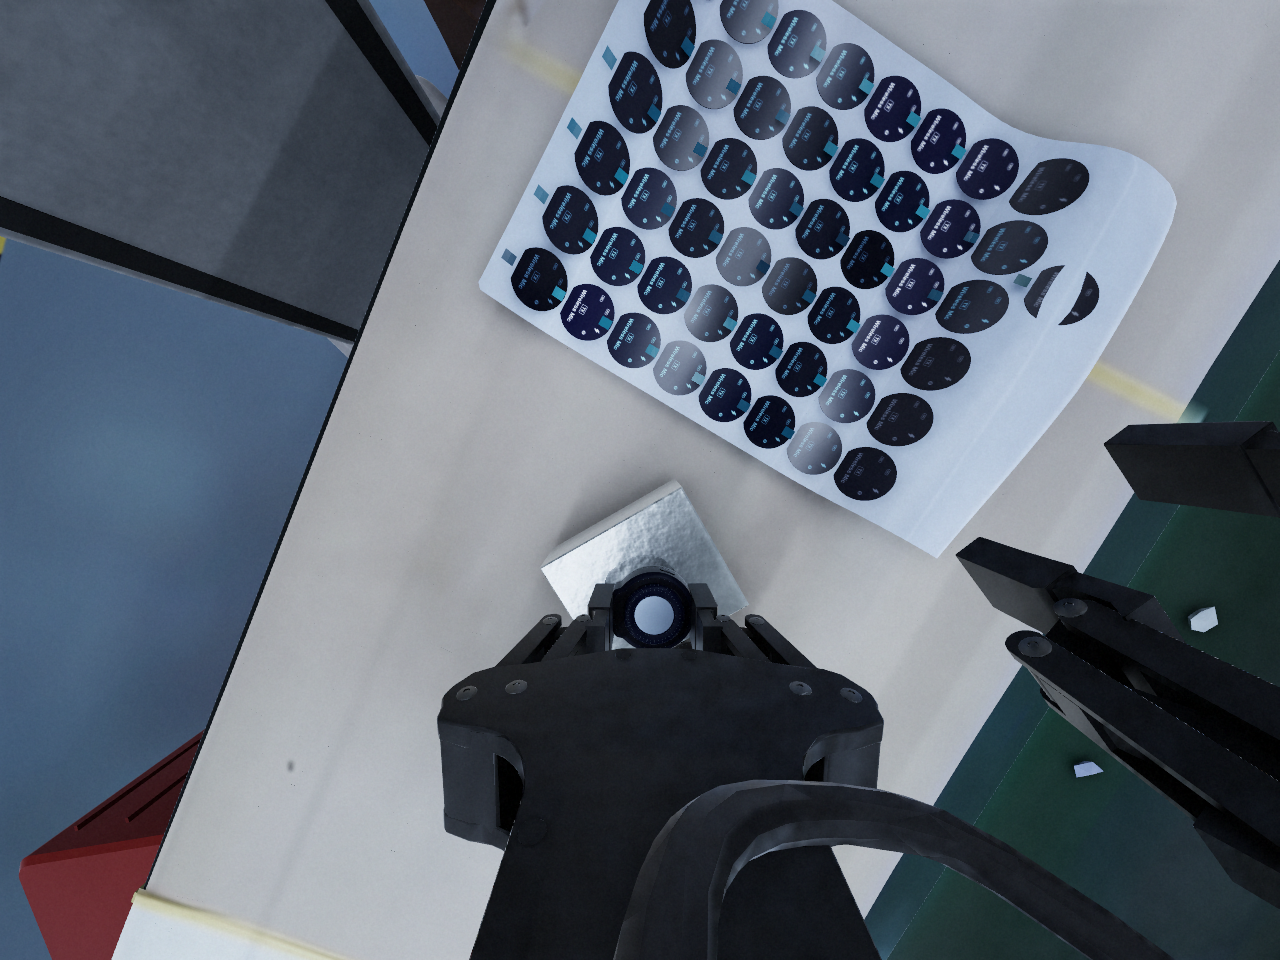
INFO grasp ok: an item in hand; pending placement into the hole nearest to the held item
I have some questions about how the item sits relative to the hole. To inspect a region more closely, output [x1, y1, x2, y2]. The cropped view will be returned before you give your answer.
[580, 480, 760, 660]
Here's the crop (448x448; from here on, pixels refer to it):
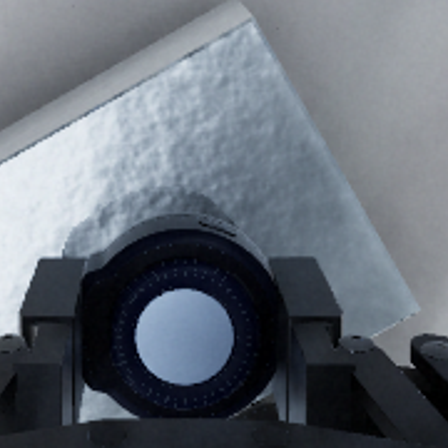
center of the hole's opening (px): (155, 275)
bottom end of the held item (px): (176, 305)
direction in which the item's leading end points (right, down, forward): [0.00, -0.06, 1.00]
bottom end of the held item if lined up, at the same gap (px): (158, 326)
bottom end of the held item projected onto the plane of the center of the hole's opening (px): (171, 256)

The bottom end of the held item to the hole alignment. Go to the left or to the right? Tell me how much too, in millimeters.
left, 3 mm

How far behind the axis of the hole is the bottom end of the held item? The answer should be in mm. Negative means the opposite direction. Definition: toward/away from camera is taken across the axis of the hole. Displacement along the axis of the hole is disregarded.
-3

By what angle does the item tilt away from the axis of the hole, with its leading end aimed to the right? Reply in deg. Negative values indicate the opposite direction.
+1
